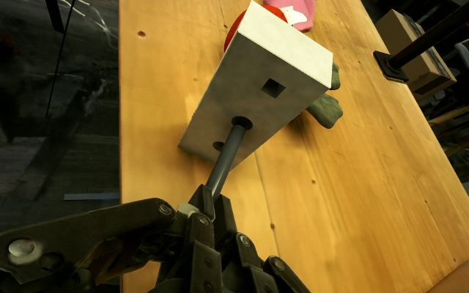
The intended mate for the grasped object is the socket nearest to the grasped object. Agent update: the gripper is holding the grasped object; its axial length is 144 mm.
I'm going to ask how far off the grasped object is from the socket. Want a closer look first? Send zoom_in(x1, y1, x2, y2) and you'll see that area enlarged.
zoom_in(190, 90, 290, 190)
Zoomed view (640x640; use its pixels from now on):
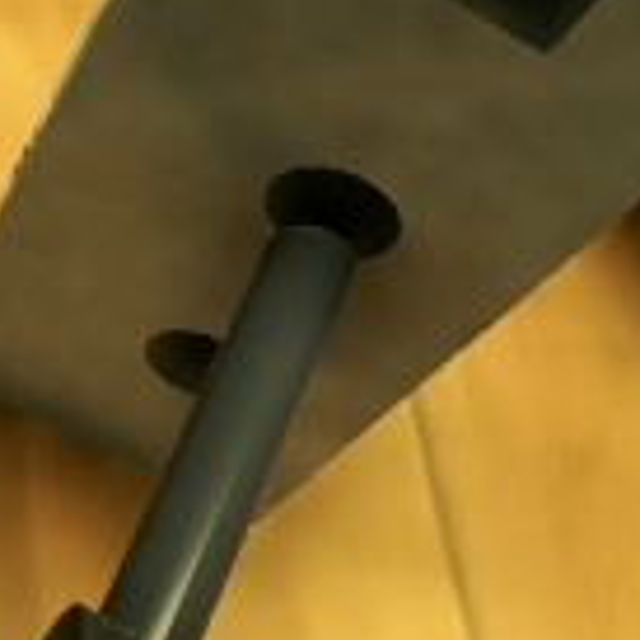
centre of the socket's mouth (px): (332, 215)
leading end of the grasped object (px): (318, 245)
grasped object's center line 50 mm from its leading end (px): (162, 607)
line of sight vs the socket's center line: 51.7 deg
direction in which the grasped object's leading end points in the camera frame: [0.34, -0.80, 0.49]
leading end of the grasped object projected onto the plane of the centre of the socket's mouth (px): (323, 230)
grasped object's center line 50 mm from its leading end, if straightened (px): (200, 611)
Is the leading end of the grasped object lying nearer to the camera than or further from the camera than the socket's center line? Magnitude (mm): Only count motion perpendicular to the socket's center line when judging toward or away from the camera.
further, 3.3 mm
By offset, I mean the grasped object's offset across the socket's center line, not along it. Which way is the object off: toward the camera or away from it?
Away from the camera, 3.3 mm.
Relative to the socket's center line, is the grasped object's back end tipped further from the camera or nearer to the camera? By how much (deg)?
further, 3.0 deg
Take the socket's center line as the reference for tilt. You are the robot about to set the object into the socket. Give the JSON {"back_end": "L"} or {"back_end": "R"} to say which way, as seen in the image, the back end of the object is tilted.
{"back_end": "L"}
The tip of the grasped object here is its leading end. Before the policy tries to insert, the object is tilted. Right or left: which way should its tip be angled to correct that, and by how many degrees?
Left, 4.6 degrees
